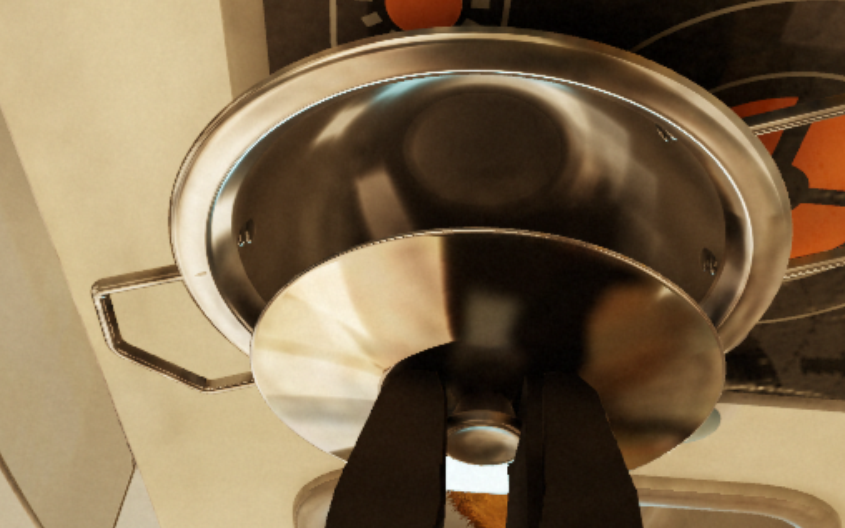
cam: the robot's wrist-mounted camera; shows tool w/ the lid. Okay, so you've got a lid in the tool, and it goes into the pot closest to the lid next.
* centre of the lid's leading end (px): (485, 381)
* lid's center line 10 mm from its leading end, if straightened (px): (484, 432)
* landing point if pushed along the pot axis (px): (486, 339)
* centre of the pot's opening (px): (480, 276)

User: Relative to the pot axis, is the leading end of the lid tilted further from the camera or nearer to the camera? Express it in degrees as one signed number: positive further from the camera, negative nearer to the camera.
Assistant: 1

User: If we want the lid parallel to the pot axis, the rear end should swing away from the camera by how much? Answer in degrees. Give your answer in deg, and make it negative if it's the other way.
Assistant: 1
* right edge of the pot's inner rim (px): (742, 283)

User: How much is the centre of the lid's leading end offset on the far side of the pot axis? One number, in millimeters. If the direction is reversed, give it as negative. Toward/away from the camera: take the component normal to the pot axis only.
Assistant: 18.6

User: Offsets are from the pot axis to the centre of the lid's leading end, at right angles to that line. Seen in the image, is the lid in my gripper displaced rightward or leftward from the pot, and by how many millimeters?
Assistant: Rightward, 1.3 mm

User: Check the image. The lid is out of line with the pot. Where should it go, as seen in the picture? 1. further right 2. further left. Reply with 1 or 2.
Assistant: 2
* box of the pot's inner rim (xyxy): [216, 75, 748, 410]

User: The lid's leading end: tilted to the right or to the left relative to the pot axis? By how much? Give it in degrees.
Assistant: right, 1 degree

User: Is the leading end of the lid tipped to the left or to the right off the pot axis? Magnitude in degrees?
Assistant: right, 1 degree
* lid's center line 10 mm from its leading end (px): (483, 432)
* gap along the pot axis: 9.0 mm
